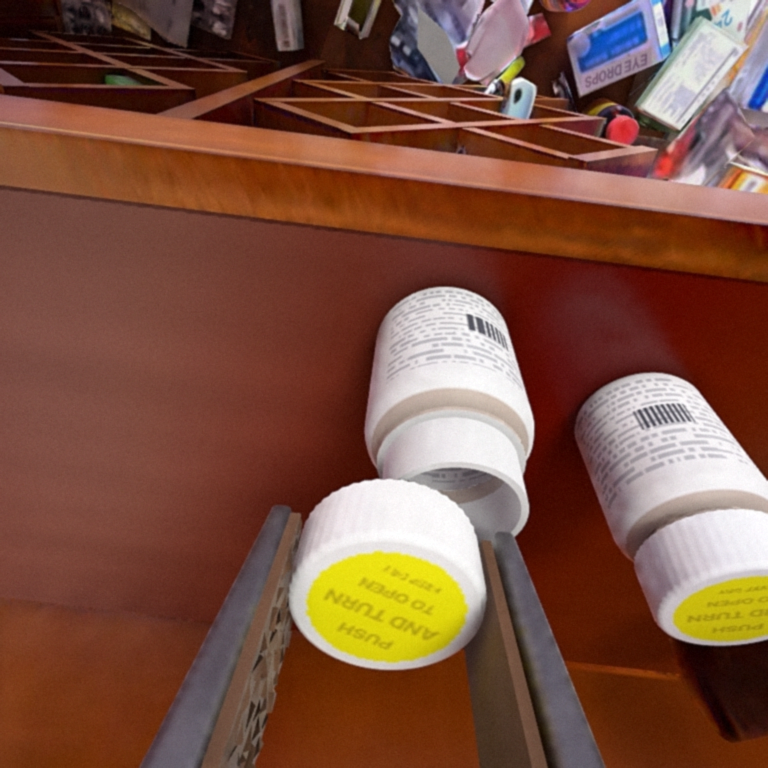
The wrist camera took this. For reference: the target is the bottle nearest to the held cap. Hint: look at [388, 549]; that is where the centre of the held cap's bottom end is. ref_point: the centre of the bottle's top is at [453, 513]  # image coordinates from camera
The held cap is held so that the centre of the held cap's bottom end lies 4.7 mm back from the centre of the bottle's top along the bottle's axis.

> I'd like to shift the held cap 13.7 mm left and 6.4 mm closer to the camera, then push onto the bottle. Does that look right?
No. That move goes the wrong way. Swing the held cap's tail end 10.2° farther from the camera, pivoting on its leading end. Move the held cap 13.7 mm right and 6.4 mm closer to the camera. Then push it straight on.
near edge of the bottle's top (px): [456, 461]
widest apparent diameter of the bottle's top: 150 px
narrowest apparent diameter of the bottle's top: 95 px
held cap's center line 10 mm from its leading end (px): [387, 588]
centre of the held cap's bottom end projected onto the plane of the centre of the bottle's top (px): [389, 531]
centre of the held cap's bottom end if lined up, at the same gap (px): [454, 532]
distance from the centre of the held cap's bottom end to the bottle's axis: 15.1 mm
